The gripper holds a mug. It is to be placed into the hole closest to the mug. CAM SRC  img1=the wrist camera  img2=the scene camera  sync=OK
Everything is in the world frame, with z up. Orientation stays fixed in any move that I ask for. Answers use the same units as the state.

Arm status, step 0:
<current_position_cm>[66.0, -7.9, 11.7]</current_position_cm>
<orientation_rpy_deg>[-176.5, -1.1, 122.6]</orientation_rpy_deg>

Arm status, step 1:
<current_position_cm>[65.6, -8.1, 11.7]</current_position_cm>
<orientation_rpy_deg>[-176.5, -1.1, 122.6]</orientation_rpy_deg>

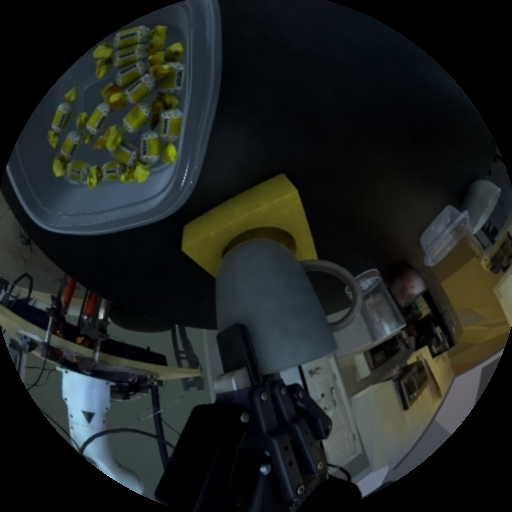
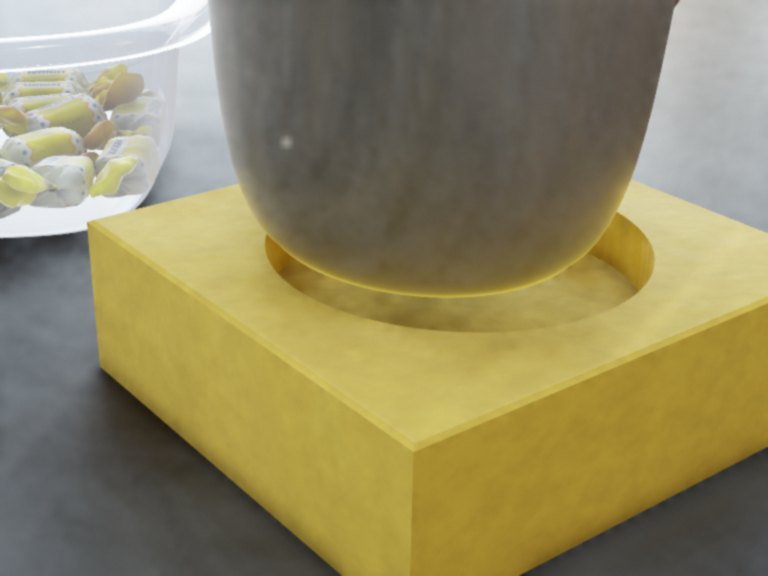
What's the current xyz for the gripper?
[65.6, -8.1, 11.7]
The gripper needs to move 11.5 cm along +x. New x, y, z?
[77.1, -8.1, 11.7]
